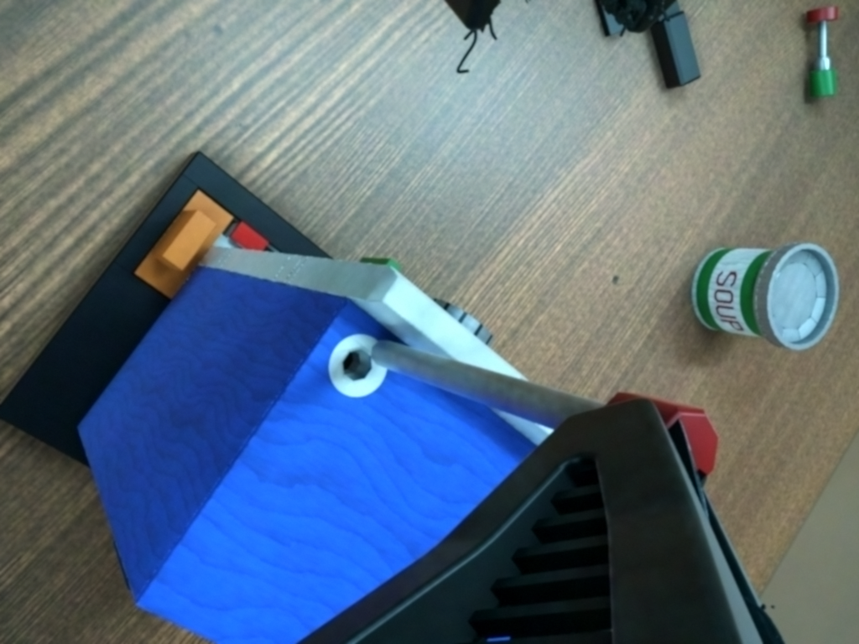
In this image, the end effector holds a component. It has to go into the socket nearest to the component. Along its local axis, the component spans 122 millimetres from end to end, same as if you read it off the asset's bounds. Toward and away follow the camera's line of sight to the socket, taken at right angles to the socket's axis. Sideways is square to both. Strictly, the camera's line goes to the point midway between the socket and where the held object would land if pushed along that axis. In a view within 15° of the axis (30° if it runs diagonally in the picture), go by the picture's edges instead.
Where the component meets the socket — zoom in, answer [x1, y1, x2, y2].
[320, 310, 440, 430]
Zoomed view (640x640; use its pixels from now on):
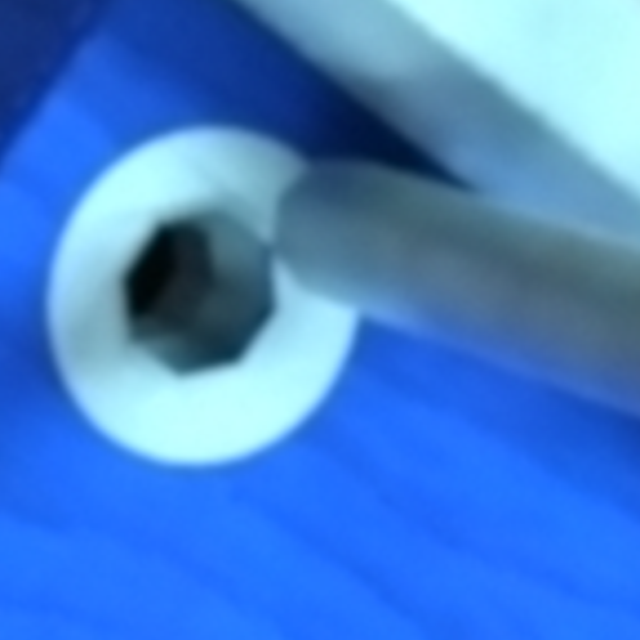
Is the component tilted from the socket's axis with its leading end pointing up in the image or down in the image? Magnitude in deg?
0 degrees
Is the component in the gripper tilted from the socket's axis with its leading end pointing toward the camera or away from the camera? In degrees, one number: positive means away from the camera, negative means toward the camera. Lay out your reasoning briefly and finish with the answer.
If it were straight, the component would be seen about 26° from end-on
It's seen about 23° from end-on
Its back end leans 26 - 23 = 3° toward the camera, so its leading end points away from the camera
Answer: 3
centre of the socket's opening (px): [207, 295]
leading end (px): [300, 216]
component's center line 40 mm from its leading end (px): [633, 325]
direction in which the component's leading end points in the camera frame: [-0.44, -0.09, 0.89]
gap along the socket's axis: 1.9 mm
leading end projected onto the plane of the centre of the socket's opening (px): [286, 211]
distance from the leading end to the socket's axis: 6.3 mm
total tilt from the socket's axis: 2 degrees
